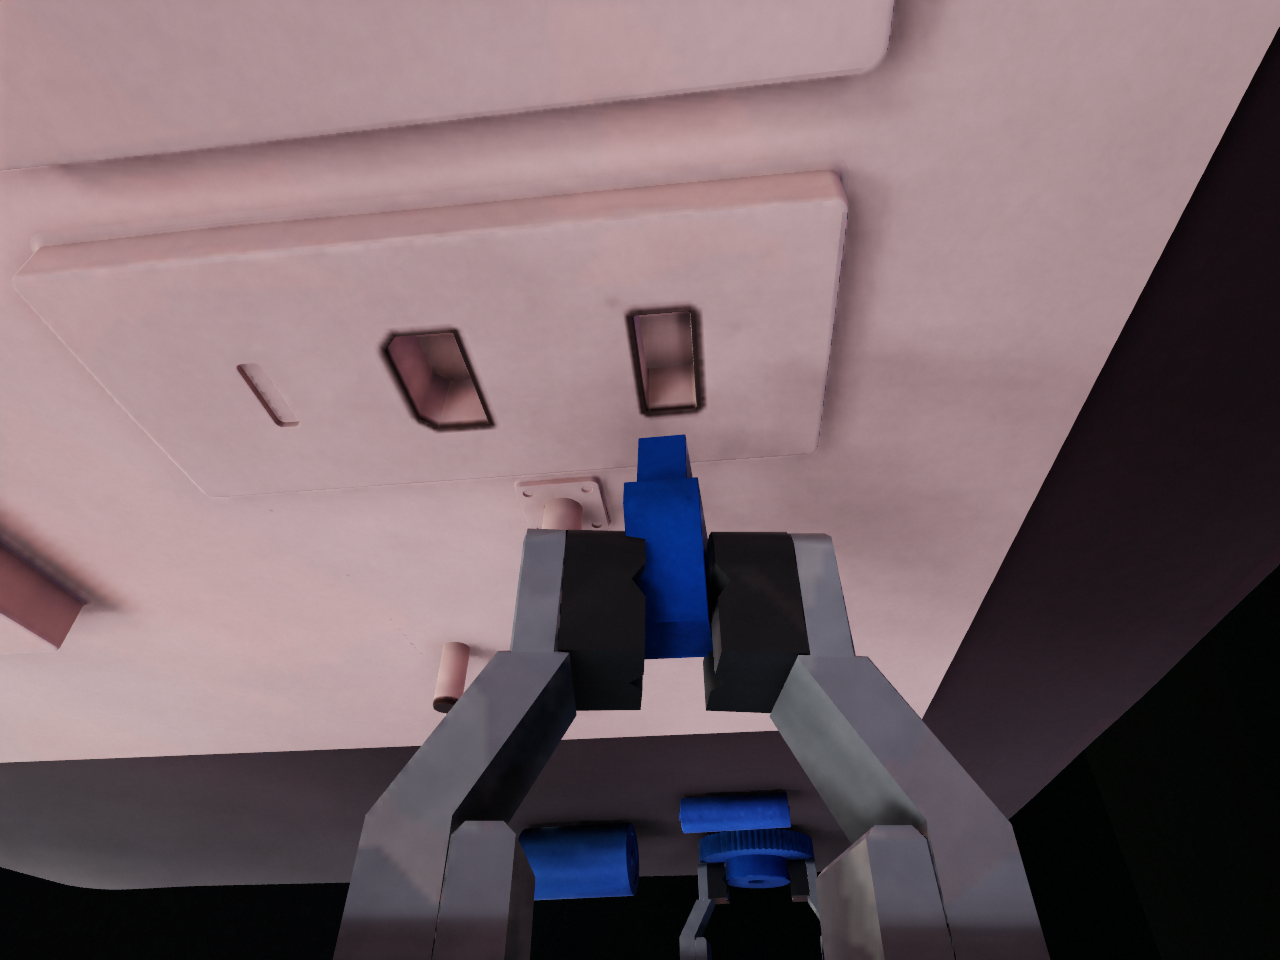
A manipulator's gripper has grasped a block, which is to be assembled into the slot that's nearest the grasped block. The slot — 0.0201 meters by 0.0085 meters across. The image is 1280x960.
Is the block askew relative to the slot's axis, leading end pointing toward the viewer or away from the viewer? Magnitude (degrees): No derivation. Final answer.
0°

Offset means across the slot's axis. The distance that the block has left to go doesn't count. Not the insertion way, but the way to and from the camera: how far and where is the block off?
3.0 mm too far from the camera

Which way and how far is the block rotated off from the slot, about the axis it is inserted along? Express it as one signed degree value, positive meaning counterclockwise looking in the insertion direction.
+3°

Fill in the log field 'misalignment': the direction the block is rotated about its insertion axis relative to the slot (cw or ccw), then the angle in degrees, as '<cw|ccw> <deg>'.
ccw 3

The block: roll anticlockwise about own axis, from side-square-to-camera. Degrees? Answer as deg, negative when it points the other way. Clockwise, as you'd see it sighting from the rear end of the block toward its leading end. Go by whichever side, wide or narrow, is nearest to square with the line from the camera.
6

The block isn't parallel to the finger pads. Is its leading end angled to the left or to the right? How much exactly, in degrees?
0°

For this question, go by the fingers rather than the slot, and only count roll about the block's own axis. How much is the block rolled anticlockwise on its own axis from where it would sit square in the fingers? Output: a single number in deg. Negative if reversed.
11
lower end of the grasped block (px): [670, 477]
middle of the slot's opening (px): [666, 365]
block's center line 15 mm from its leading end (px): [672, 566]
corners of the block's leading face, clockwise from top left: [638, 438], [685, 433], [698, 512], [656, 516]
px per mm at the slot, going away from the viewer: 4.8
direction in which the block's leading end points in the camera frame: [0.01, -0.77, 0.64]
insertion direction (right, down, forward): [0.00, -0.77, 0.63]
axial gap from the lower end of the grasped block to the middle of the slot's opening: 2.04 cm
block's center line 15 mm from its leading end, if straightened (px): [673, 567]
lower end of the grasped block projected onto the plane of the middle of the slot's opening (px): [666, 379]
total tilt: 1°
